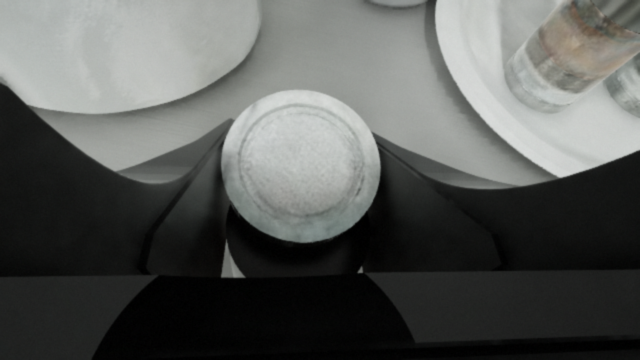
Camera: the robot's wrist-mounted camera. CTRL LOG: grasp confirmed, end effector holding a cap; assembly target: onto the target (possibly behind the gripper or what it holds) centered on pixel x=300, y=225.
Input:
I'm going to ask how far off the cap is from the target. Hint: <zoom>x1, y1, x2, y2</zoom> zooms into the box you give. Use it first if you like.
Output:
<zoom>150, 10, 470, 330</zoom>
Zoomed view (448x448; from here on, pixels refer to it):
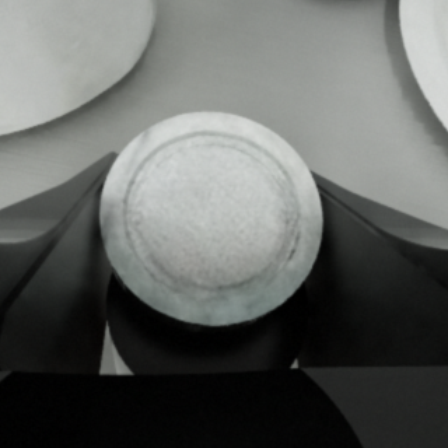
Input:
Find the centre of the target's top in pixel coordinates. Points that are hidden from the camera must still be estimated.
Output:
x=210, y=301
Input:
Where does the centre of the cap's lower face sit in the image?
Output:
x=208, y=231
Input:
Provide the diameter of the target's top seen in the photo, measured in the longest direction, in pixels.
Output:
205
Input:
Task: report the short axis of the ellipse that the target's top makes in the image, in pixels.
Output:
194
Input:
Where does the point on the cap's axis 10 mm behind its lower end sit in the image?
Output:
x=212, y=217
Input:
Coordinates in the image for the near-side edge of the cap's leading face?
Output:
x=175, y=328
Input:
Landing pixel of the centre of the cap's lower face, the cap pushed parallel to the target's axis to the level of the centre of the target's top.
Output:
x=206, y=239
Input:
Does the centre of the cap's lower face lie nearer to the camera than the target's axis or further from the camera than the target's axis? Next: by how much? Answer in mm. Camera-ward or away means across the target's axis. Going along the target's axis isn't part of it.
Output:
13 mm further
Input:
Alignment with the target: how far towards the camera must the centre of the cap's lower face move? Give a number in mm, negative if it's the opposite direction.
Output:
+13
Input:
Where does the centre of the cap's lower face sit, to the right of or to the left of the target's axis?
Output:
Left
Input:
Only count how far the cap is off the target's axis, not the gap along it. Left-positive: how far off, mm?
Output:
5 mm
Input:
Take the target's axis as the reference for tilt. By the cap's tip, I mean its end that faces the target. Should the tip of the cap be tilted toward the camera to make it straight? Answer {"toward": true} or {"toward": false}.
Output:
{"toward": true}
